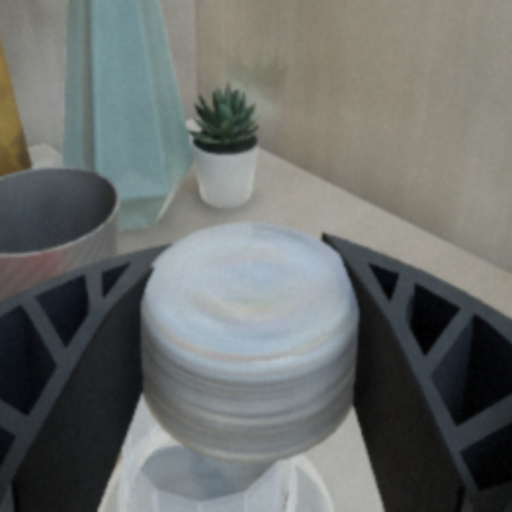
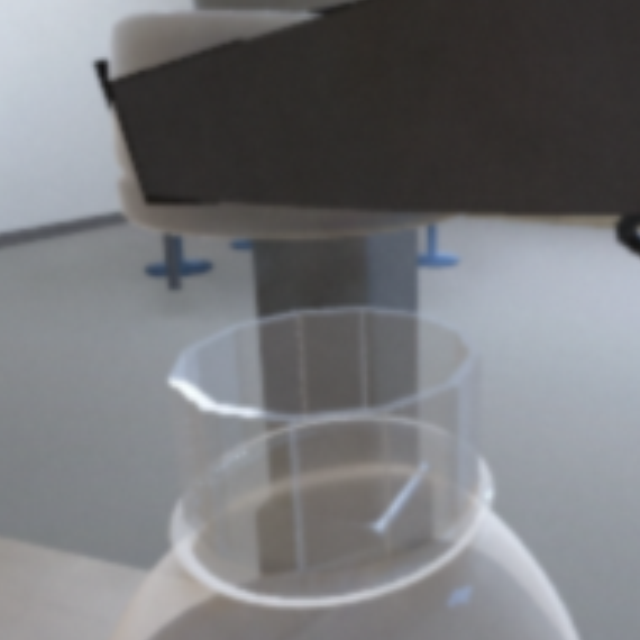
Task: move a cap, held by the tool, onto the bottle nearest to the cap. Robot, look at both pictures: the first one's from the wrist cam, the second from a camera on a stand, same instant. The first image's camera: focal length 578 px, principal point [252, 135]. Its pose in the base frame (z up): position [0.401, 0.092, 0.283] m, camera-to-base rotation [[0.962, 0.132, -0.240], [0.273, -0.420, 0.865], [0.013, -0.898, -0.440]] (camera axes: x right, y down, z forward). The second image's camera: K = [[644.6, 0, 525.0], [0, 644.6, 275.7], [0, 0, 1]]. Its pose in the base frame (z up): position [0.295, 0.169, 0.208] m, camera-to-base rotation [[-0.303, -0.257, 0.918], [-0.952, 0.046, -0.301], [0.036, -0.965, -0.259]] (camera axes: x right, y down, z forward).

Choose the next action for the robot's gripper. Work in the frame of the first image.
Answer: Move the cap 8.5 mm to the left and 1.1 mm away from the viewer. Then push it straight on.
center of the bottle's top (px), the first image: [207, 422]
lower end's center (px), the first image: [249, 366]
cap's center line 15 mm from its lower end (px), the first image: [250, 304]
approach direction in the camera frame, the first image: [-0.01, 0.90, 0.44]
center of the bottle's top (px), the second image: [335, 352]
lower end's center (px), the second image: [314, 204]
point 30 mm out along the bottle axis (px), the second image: [324, 94]
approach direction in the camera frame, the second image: [-0.04, 0.97, 0.26]
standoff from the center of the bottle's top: 16.6 mm
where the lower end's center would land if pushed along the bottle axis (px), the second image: [320, 329]
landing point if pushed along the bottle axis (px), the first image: [248, 425]
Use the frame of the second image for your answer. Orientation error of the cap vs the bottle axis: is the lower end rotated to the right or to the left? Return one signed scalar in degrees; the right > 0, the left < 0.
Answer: 1
